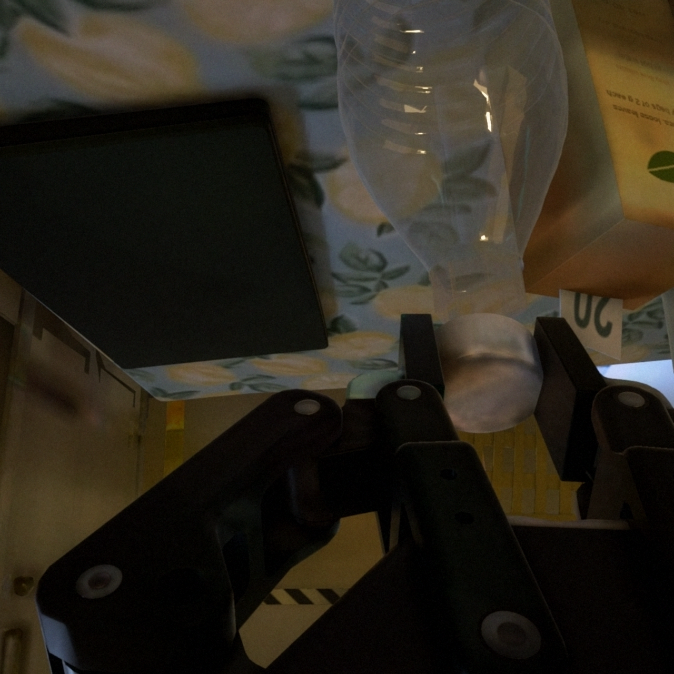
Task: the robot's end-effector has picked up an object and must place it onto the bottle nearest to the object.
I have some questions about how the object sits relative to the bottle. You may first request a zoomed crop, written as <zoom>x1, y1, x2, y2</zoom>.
<zoom>340, 230, 550, 440</zoom>
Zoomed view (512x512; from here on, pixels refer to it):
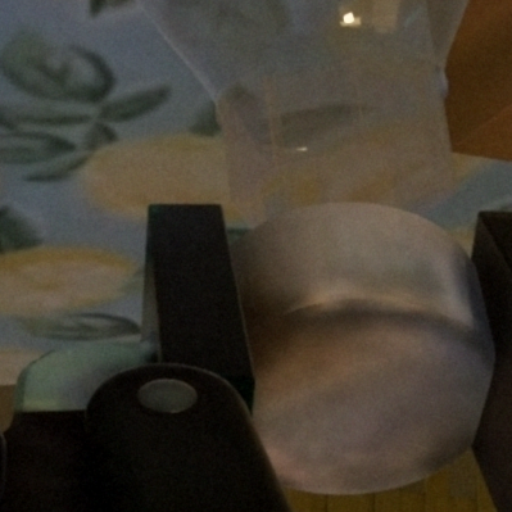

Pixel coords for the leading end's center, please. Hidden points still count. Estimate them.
(337, 302)

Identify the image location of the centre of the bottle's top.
(343, 196)

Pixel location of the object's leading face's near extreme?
(321, 196)

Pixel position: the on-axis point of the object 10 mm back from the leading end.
(347, 374)

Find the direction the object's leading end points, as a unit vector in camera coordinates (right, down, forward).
[0.05, -0.68, 0.74]

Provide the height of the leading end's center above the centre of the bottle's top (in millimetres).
10.7

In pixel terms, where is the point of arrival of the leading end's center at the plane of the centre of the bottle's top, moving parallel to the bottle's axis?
(324, 205)

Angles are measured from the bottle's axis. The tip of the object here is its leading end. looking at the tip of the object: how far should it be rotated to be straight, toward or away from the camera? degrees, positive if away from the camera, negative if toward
-25.6°

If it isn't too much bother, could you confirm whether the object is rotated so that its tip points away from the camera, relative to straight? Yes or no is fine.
Yes

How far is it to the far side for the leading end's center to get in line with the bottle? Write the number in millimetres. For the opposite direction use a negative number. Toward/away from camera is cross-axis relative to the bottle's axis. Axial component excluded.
-1.6

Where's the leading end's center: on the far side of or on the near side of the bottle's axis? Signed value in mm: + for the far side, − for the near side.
1.6

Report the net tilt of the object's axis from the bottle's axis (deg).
25.6
